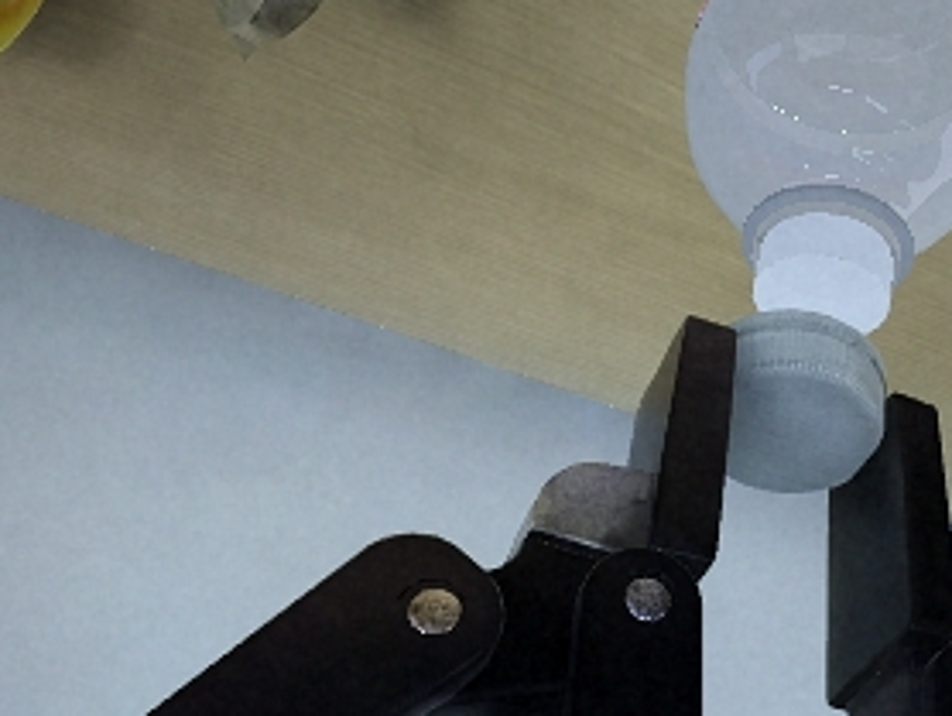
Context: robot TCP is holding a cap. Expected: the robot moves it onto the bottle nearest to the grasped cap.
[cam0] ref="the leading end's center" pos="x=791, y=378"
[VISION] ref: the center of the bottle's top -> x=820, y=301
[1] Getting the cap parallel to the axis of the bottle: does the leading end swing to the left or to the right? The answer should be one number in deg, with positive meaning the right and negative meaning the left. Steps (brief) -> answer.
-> Leading end at x=791, y=378
10 mm back along its center line: x=788, y=430
If it were straight, that would be at x=783, y=436
The difference has a component of 4.2 px to the right
At about 7.06 px/mm, that's 4.2 / 7.06 = 0.6 mm
Its back end leans asin(0.6 / 10) = 3° that way, so its leading end points to the left
=> 3
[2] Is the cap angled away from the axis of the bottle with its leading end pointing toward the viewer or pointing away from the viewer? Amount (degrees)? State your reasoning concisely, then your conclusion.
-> If it were straight, the cap would be seen about 56° from end-on
It's seen about 46° from end-on
Its back end leans 56 - 46 = 10° toward the viewer, so its leading end points away from the viewer
=> 10 degrees away
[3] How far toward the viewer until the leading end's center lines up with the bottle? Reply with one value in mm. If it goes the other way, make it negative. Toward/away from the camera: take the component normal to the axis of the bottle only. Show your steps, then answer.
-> Leading end at x=791, y=378, bottle at x=820, y=301
Gap along the axis ≈ 16.0 mm
Pushed straight on, it lands at x=803, y=296
Its miss has a component of 2.4 px toward the viewer
Scale that way ≈ 3.91 px/mm
Offset = 2.4 / 3.91 = 0.6 mm
=> -0.6
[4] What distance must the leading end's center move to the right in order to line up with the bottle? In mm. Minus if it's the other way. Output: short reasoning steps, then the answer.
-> Leading end at x=791, y=378, bottle at x=820, y=301
Gap along the axis ≈ 16.0 mm
Pushed straight on, it lands at x=803, y=296
Its miss has a component of 18.0 px to the left
Scale that way ≈ 6.22 px/mm
Offset = 18.0 / 6.22 = 2.9 mm
=> 2.9
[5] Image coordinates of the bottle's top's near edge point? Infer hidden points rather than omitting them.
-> x=827, y=255
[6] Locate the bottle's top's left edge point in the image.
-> x=752, y=291
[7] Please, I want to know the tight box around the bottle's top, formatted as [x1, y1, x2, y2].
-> [752, 255, 889, 341]
